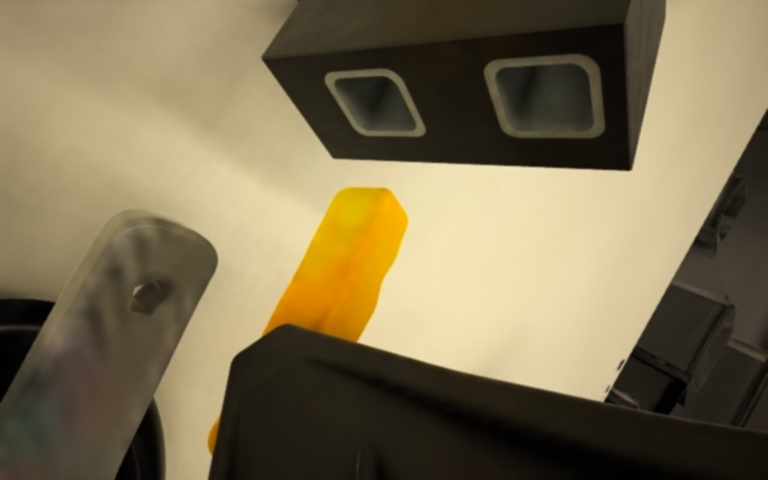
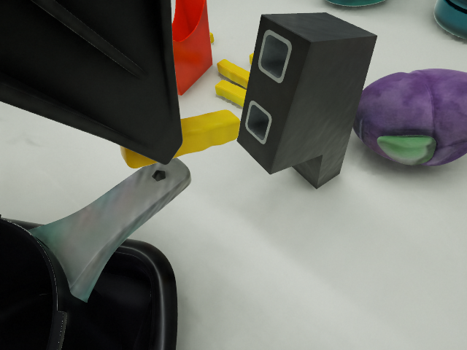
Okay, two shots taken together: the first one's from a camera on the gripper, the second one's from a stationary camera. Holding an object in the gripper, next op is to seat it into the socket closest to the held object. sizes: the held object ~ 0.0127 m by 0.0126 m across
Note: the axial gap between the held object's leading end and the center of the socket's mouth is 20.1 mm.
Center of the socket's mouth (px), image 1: [375, 105]
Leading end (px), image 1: [379, 198]
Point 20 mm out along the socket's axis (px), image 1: [336, 179]
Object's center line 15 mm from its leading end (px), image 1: [348, 263]
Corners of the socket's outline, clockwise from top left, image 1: [329, 79], [392, 74], [419, 131], [361, 130]
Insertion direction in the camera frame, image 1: [0.37, -0.84, 0.40]
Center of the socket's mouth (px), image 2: [257, 122]
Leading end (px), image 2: [234, 123]
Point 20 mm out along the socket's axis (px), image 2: [226, 130]
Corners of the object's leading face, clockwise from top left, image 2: [230, 108], [242, 118], [239, 139], [227, 128]
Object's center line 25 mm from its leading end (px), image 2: [187, 135]
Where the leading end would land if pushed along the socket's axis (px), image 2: [266, 115]
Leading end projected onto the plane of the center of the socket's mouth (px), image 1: [414, 123]

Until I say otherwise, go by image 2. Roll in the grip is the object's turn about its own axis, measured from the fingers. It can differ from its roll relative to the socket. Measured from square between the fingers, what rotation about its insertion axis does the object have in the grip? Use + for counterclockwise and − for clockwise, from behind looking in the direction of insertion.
-9°

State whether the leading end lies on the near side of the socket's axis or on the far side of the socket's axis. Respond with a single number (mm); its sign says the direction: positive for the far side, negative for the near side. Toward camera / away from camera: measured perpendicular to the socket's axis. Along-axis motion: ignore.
-8.9

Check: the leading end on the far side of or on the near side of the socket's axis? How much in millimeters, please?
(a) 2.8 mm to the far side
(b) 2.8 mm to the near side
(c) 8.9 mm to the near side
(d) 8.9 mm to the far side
c

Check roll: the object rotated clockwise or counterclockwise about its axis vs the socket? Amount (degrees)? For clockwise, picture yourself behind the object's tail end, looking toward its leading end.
3° counterclockwise

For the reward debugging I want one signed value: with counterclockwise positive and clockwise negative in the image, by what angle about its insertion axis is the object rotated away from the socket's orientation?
3°

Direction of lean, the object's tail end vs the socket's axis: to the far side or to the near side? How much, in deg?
0°

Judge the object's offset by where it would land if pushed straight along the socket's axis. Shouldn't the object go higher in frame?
No

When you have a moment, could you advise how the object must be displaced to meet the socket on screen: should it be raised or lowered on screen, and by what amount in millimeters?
Lowered, 2.1 mm
